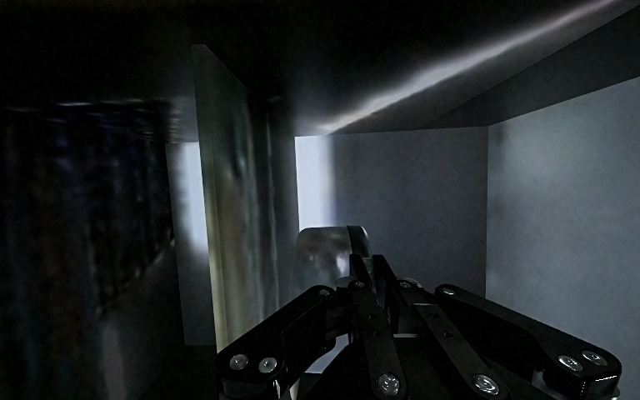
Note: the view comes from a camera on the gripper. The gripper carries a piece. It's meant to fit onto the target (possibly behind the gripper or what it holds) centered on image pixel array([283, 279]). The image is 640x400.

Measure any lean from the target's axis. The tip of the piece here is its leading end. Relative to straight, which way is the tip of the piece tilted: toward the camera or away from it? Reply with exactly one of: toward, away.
toward
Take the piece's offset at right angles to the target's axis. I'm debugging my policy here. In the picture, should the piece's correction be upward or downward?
Upward
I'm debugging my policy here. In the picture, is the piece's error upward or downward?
Downward
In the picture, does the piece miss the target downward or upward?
It misses downward in the picture.
